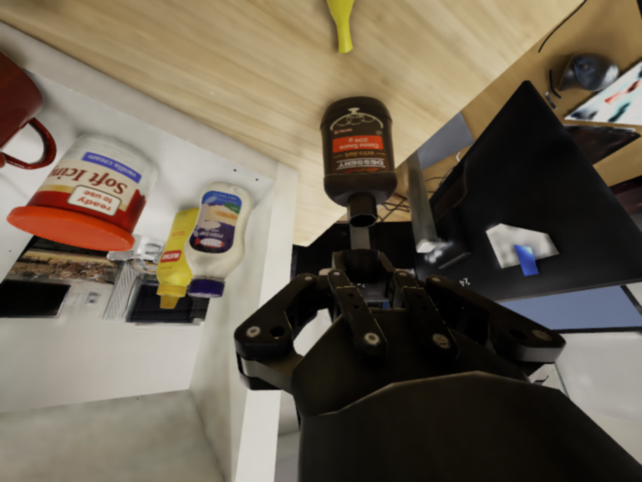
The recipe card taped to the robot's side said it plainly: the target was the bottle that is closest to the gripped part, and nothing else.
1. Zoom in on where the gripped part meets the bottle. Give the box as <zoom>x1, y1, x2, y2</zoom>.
<zoom>310, 190, 420, 300</zoom>
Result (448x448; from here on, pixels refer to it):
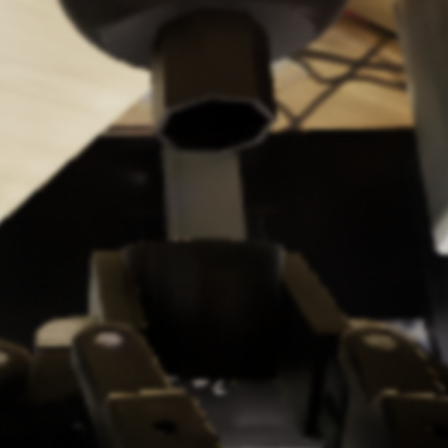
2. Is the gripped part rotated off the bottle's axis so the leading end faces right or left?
right
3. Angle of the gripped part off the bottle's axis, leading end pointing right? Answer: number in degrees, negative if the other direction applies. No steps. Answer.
2
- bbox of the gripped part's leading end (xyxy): [122, 238, 282, 257]
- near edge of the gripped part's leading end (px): (197, 238)
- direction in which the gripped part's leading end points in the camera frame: [0.01, -0.98, 0.18]
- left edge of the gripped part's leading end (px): (122, 249)
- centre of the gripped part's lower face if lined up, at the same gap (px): (223, 246)
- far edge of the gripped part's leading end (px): (203, 257)
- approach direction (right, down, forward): [0.02, -0.91, 0.41]
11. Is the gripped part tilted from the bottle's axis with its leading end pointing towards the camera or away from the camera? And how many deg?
towards, 14 degrees
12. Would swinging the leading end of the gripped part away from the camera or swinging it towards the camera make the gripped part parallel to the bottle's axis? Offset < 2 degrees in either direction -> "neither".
away
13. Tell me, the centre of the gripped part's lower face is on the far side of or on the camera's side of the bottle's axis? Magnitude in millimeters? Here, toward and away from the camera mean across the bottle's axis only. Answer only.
far side, 0.3 mm
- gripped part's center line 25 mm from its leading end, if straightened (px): (208, 369)
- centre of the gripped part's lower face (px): (200, 248)
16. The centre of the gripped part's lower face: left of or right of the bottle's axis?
left
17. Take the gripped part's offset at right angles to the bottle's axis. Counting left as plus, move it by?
-4.6 mm
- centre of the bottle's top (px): (214, 126)
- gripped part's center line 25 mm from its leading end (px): (203, 372)
